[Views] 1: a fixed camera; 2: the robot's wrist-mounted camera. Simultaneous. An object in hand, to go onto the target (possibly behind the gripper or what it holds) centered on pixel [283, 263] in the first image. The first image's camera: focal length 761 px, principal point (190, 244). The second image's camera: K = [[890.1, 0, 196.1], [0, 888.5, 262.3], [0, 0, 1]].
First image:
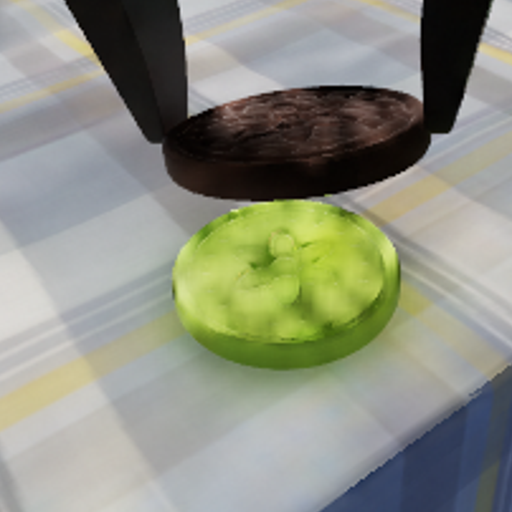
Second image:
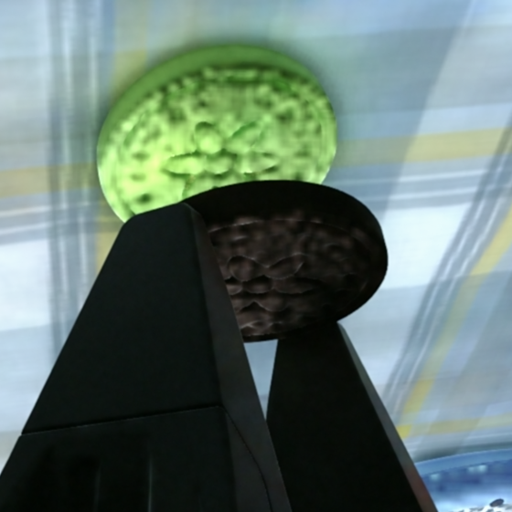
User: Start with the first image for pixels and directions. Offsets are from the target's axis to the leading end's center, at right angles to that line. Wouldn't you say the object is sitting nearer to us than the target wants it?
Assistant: Yes
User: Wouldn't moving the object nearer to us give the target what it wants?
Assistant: No
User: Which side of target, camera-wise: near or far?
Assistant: Near.
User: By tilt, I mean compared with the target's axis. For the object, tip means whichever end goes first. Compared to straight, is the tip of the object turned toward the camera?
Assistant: Yes
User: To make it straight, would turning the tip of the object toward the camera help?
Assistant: No
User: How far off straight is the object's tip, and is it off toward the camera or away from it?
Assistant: 12.0°, toward the camera
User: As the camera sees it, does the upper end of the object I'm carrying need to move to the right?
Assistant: Yes
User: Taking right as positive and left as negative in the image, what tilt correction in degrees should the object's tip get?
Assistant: -4.6°
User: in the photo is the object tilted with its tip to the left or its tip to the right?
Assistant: right
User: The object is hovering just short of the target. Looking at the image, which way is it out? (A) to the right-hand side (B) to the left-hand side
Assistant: A
